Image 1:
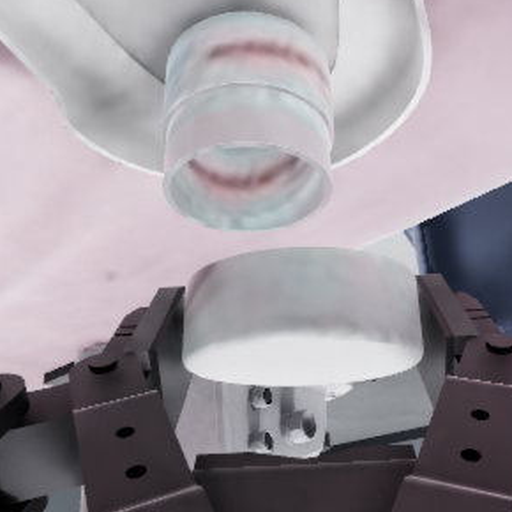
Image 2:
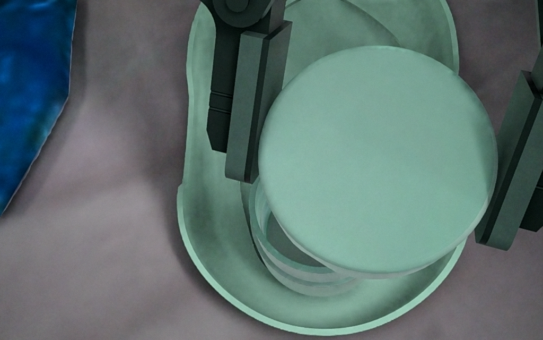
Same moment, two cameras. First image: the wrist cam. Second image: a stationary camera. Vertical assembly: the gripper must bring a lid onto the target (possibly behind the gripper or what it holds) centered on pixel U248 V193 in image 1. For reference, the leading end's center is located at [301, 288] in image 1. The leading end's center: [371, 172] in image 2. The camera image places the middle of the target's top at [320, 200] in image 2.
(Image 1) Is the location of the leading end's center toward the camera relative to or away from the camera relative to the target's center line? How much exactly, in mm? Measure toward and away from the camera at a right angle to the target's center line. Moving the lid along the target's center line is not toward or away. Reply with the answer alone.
3 mm toward
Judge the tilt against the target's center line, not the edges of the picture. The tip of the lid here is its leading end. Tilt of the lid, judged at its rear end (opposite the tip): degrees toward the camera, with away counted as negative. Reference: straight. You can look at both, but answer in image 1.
-5°
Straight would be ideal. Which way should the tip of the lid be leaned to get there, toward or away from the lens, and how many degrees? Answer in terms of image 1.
Away from the lens, 5°
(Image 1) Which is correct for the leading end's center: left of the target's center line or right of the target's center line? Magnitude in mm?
13 mm right
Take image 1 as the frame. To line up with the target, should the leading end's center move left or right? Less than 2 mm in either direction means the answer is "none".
left
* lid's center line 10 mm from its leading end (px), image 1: [302, 328]
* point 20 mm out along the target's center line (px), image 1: [248, 260]
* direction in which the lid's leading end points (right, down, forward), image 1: [-0.03, -0.92, 0.38]
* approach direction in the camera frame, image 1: [-0.04, -0.89, 0.46]
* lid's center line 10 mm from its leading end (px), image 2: [373, 162]
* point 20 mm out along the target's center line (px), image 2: [320, 180]
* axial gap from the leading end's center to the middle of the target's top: 30 mm
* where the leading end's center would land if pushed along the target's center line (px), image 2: [363, 203]
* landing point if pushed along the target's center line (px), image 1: [296, 186]
